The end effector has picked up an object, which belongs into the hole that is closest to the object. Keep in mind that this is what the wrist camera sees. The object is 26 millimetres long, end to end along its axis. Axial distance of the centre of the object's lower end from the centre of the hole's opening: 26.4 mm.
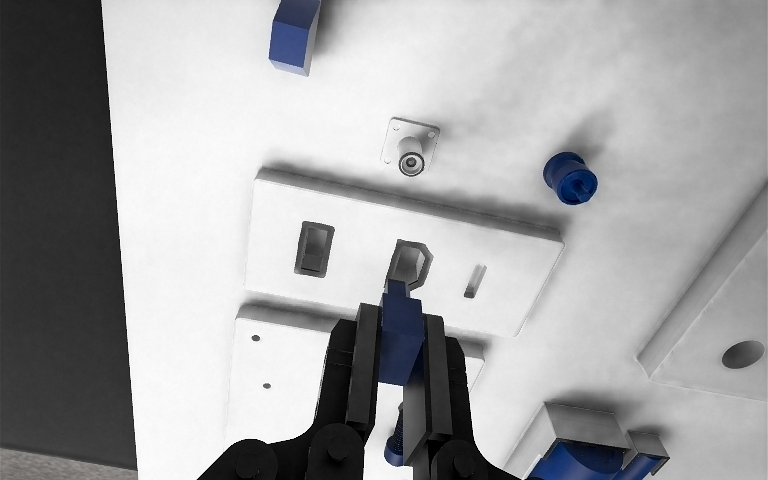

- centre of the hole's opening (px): (409, 267)
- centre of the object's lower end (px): (393, 299)
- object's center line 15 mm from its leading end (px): (394, 331)
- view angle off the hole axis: 36°
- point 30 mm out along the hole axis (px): (413, 320)
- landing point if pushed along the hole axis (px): (392, 254)

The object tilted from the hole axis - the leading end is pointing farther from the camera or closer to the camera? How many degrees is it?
1° closer

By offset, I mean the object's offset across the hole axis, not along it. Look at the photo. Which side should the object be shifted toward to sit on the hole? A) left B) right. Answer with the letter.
B

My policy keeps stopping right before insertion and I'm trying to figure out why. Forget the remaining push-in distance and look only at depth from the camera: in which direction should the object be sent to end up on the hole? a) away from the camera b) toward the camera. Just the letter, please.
a

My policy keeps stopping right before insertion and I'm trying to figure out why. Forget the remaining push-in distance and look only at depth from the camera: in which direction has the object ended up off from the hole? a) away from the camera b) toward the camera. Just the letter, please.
b
